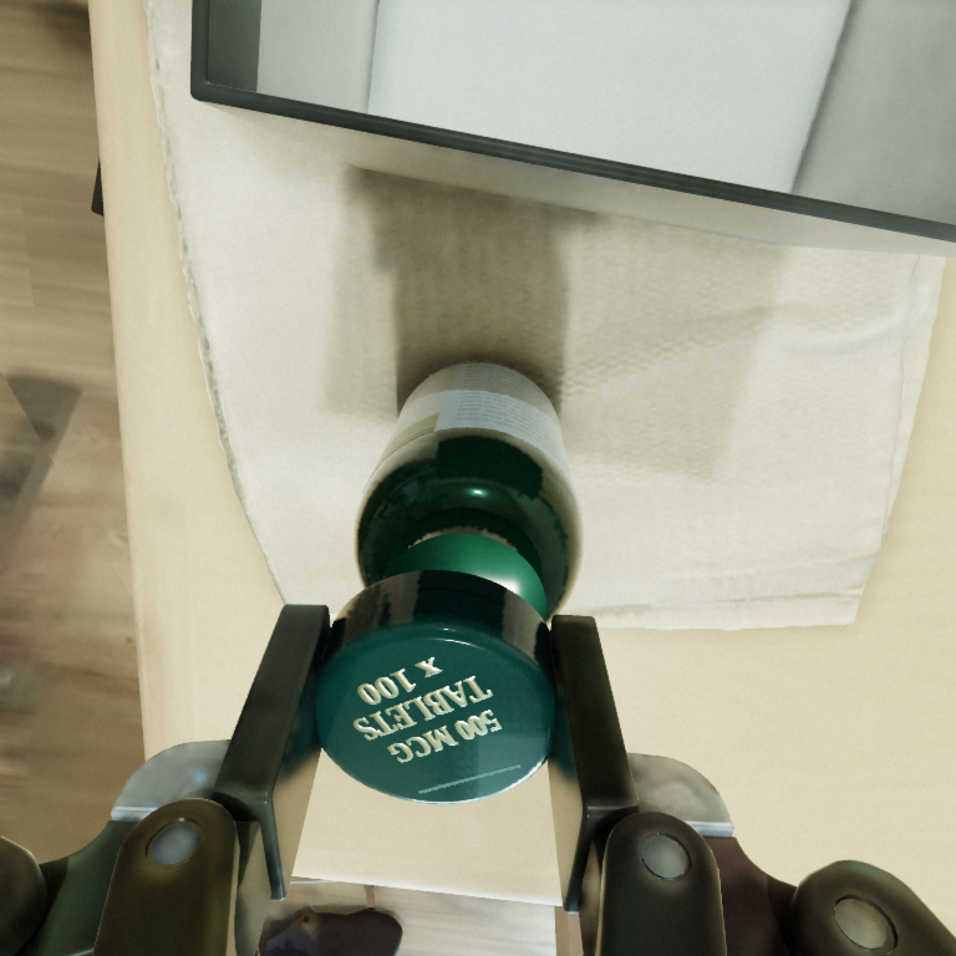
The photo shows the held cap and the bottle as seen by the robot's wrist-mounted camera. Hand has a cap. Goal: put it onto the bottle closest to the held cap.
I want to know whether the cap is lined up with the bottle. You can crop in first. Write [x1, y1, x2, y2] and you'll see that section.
[260, 430, 640, 810]
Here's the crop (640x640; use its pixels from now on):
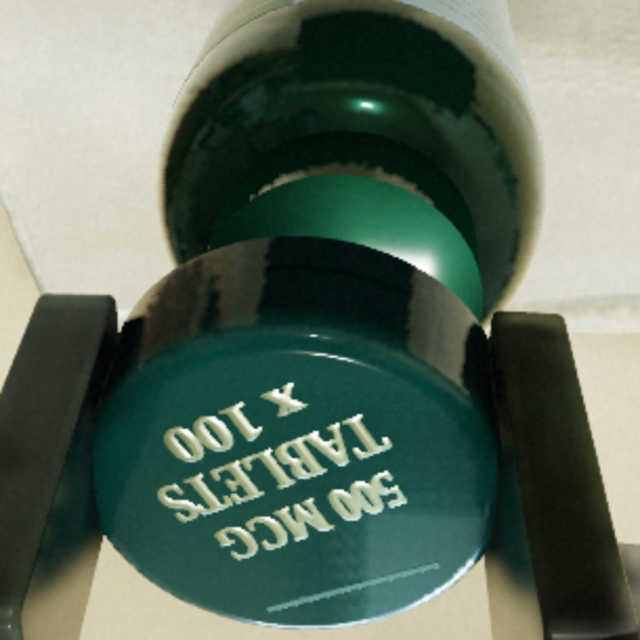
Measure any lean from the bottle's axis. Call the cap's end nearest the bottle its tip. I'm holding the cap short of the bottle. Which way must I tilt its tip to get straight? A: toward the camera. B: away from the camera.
B
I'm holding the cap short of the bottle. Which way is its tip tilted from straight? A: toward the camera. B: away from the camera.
A
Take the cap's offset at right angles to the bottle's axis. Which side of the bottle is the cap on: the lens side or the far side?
the far side
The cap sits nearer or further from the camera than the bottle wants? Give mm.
Further, 6 mm.
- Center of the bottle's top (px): x=340, y=302
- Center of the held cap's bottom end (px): x=306, y=389
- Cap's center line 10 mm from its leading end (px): x=297, y=464
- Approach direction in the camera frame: [0.03, -0.36, 0.93]
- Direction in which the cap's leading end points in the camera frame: [0.03, -0.48, 0.88]
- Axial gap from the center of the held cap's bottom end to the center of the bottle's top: 7 mm
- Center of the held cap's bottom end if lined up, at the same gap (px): x=336, y=341
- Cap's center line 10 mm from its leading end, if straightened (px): x=297, y=454
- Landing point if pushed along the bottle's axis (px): x=311, y=348
